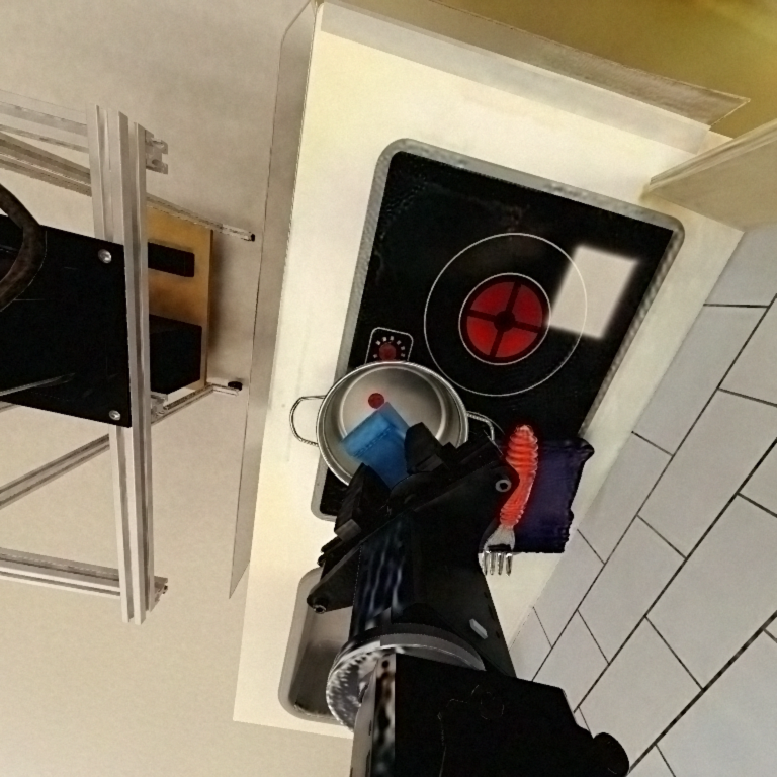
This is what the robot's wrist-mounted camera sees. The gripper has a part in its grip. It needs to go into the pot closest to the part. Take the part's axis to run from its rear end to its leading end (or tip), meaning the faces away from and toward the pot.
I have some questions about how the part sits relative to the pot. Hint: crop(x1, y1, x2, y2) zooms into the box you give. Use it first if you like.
crop(220, 310, 520, 610)
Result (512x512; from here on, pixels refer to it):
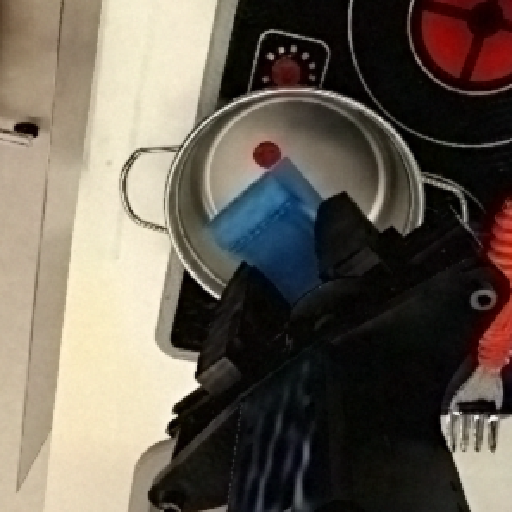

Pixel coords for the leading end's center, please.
[311, 244]

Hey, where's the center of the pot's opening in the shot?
[294, 214]

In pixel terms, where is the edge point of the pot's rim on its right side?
[419, 210]

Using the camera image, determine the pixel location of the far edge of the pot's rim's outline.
[298, 317]

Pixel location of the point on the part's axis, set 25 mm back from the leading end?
[302, 272]

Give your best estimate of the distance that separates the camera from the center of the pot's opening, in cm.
19.0 cm

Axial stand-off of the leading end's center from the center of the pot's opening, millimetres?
12.4 mm

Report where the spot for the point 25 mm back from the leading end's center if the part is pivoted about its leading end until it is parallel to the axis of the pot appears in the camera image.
[314, 286]

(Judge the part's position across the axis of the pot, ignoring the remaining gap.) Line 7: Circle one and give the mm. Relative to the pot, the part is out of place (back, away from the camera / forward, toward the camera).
Back, away from the camera, 6.1 mm

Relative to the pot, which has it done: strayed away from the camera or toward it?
away

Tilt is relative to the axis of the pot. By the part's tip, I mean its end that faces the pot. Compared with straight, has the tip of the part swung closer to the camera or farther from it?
farther

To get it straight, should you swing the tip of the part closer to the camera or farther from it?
closer

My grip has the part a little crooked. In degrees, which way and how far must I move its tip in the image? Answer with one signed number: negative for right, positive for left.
8°

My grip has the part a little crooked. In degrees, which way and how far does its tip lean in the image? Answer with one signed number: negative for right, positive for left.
-8°
